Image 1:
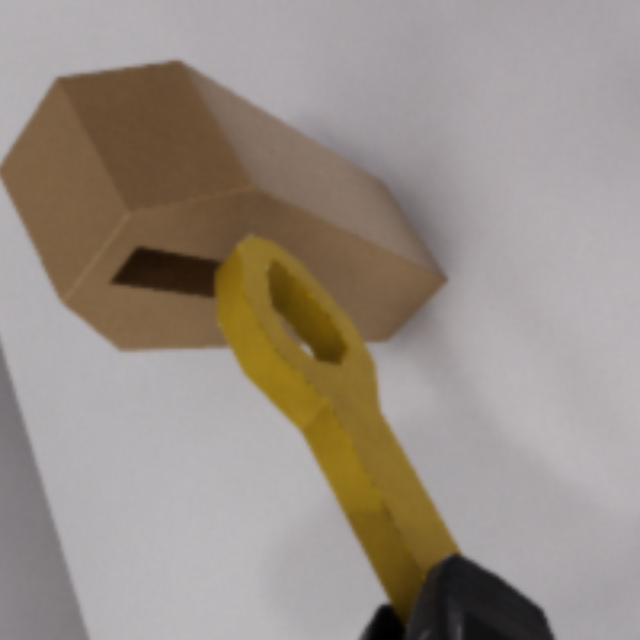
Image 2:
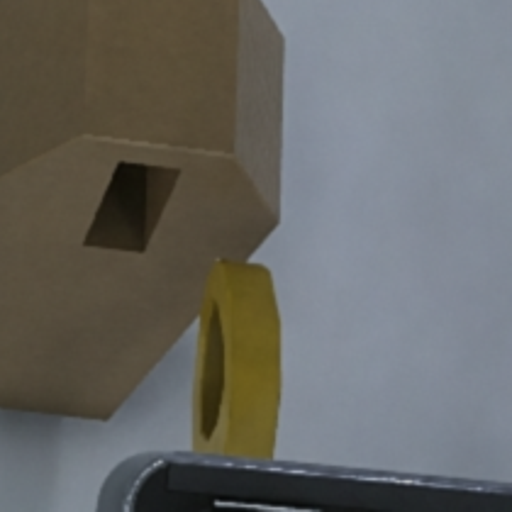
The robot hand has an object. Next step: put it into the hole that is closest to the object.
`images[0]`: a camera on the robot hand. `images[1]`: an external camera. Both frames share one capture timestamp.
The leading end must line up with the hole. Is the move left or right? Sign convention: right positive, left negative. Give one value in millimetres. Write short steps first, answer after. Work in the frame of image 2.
Leading end at (235, 270), hole at (131, 207)
Gap along the axis ≈ 9.8 mm
Pushed straight in, it lands at (237, 217)
Its miss has a component of 105.8 px right
Scale that way ≈ 6.09 px/mm
Offset = 105.8 / 6.09 = 17.4 mm
So: -17.4
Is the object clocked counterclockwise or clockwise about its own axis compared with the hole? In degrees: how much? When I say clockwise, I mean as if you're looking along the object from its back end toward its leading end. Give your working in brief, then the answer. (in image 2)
Across its leading end, its midline runs from (211, 267) to (259, 273)
Matched to the hole, that would run from (211, 267) to (259, 272)
So it's rolled about 1° clockwise
So: 1° clockwise
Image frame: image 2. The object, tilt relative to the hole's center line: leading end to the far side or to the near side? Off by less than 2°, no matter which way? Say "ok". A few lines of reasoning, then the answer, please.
If it were straight, the object would be seen about 63° from end-on
It's seen about 60° from end-on
Its back end leans 63 - 60 = 3° to the near side, so its leading end points to the far side
So: Far side
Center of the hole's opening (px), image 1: (184, 274)
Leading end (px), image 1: (249, 251)
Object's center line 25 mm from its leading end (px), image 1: (303, 351)
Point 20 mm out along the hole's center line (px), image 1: (225, 351)
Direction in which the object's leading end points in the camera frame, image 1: [-0.46, -0.80, 0.39]
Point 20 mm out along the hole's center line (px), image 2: (127, 316)
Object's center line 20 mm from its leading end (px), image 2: (235, 377)
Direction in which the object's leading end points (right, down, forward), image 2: [0.00, -0.84, 0.54]
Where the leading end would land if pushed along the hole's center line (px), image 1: (227, 213)
